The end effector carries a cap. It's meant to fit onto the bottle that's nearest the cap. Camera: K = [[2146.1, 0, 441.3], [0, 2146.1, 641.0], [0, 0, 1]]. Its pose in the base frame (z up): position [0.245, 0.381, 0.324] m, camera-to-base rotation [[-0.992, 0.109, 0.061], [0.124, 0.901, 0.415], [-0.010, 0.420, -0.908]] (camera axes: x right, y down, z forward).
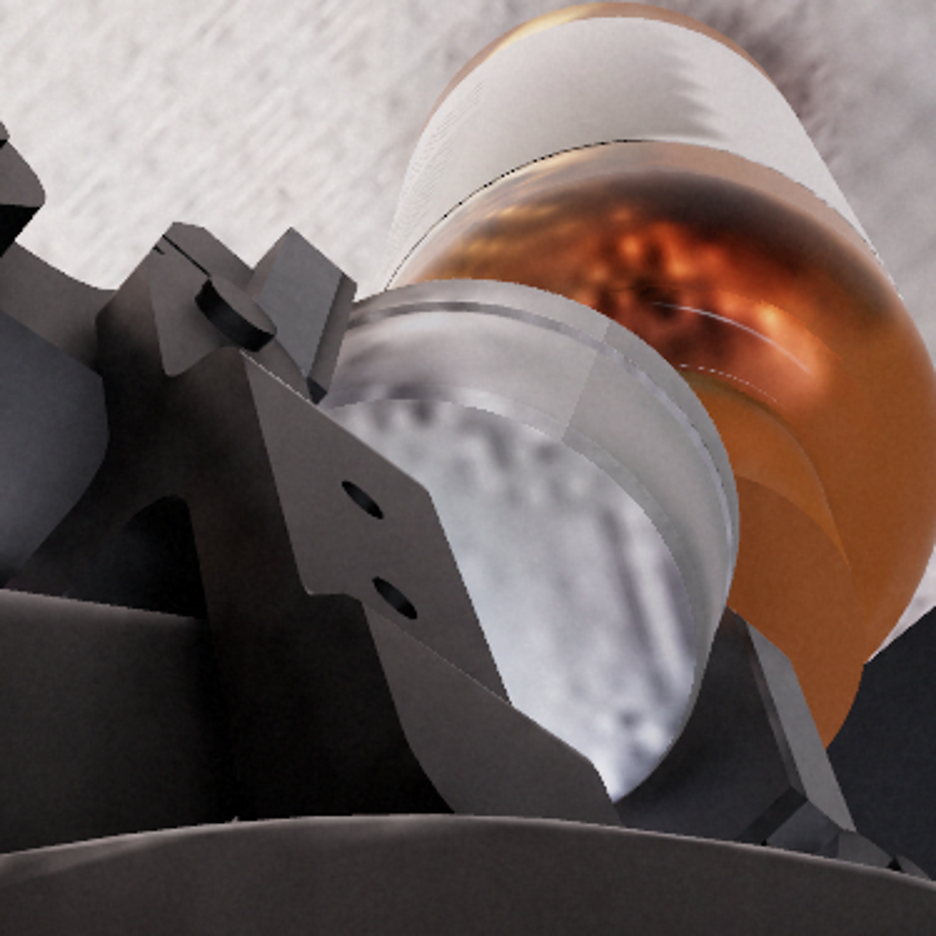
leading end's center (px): [483, 513]
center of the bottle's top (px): [664, 653]
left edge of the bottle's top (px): [464, 677]
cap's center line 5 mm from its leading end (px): [472, 545]
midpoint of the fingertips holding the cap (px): [456, 556]
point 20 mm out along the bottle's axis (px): [686, 764]
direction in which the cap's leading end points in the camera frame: [0.19, -0.54, 0.82]
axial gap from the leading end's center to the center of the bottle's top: 5 mm
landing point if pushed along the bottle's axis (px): [483, 490]
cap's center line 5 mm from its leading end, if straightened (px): [484, 536]
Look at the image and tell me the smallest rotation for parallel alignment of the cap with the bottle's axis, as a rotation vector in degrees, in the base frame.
[7, -12, 0]
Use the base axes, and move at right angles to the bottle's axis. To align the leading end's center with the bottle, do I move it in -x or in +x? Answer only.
-x
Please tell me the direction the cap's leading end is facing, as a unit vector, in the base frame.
[-0.20, -0.13, -0.97]
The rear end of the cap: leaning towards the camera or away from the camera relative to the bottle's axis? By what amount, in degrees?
7° away
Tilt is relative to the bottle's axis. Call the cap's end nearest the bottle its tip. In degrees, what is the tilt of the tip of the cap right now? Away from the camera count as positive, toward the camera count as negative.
-7°
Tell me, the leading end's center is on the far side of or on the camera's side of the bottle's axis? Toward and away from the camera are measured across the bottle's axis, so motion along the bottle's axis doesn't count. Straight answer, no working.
camera's side
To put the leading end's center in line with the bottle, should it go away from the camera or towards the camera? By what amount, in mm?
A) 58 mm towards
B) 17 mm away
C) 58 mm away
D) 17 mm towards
B
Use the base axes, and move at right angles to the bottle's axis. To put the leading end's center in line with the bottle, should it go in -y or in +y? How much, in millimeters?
17 mm +y
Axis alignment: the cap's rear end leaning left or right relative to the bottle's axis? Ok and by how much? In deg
12° left
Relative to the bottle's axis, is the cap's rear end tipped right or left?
left
